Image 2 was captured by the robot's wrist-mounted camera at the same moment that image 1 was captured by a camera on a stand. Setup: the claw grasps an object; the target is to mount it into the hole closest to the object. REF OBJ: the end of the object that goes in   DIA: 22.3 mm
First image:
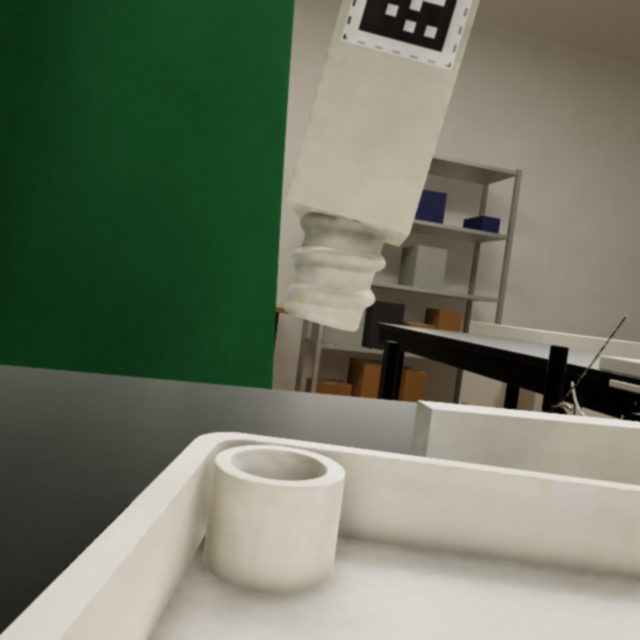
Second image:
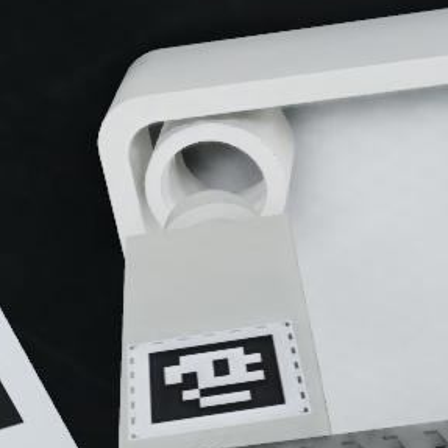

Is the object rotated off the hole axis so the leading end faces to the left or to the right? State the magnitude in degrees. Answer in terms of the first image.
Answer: 9.0 deg left

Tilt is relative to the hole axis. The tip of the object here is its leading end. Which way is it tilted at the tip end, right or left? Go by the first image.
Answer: left

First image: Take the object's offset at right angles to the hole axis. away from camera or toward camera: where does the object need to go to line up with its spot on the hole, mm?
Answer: toward camera, 7 mm

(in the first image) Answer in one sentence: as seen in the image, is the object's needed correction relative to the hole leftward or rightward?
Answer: Its needed correction is leftward.

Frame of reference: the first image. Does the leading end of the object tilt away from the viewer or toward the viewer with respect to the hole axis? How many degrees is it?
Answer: 1.3 deg away

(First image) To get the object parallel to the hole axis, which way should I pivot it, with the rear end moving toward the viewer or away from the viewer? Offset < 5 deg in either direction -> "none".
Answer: none

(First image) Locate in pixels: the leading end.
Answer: (319, 321)

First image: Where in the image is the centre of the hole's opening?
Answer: (279, 463)

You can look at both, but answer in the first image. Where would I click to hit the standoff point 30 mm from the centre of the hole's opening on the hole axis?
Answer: (293, 345)

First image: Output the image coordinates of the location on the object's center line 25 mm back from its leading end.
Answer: (347, 228)

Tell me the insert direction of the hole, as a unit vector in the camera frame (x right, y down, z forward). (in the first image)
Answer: [-0.13, 0.99, 0.04]

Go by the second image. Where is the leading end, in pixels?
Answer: (212, 232)

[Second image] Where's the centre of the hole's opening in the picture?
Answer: (213, 189)

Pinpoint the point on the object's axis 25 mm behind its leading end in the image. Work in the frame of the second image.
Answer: (217, 292)

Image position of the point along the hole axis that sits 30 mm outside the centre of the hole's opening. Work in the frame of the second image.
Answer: (196, 251)

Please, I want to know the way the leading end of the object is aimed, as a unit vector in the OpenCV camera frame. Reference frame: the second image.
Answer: [-0.01, -0.48, 0.88]

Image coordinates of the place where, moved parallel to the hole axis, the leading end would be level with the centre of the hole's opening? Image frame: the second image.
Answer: (231, 158)

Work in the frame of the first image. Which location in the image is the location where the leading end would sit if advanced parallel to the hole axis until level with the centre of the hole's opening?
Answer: (302, 458)

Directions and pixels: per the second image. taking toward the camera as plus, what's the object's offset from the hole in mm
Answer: +9 mm

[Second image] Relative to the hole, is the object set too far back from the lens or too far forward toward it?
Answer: Too far forward toward the lens, 9 mm.
